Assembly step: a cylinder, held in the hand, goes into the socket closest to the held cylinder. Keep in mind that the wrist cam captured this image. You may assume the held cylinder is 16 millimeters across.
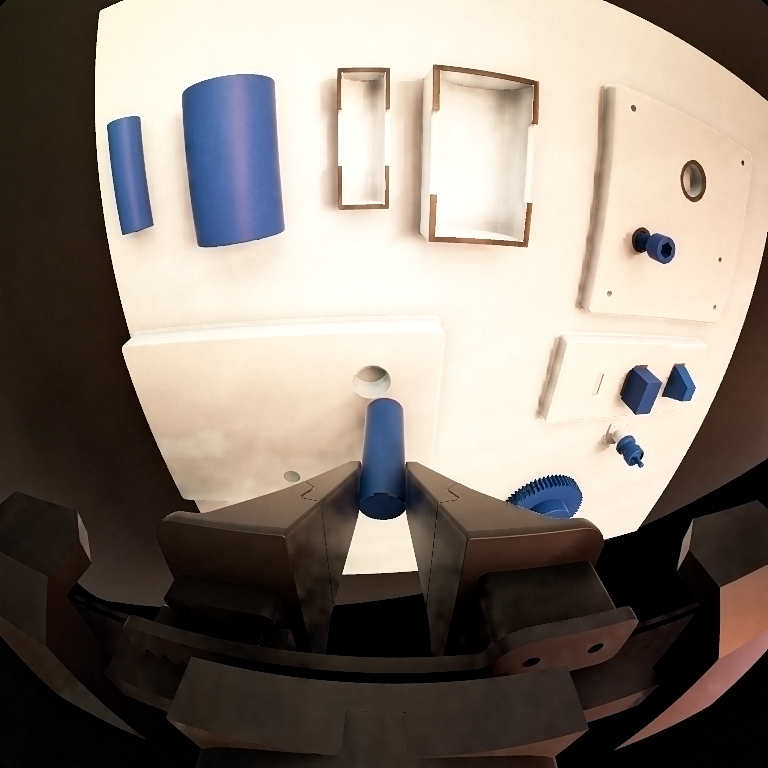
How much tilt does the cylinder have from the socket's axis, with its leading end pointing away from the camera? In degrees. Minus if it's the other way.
-4

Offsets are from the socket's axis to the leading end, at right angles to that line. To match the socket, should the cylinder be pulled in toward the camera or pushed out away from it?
Pulled in

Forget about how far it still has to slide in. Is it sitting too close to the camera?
No

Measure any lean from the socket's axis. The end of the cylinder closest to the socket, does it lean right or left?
It leans right.

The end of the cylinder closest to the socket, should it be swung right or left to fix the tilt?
It should be swung left.
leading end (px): (384, 411)
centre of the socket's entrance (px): (371, 382)
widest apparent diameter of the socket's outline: 38 px
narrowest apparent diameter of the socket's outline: 32 px
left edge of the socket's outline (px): (352, 384)
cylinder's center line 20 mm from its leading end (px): (383, 445)
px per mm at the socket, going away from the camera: 1.9
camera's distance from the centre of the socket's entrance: 16.3 cm
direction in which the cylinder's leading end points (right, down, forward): [0.02, -0.59, 0.80]
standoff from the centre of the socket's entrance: 11.7 mm
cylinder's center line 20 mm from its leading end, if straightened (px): (388, 442)
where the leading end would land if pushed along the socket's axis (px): (383, 396)
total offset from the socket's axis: 9.2 mm
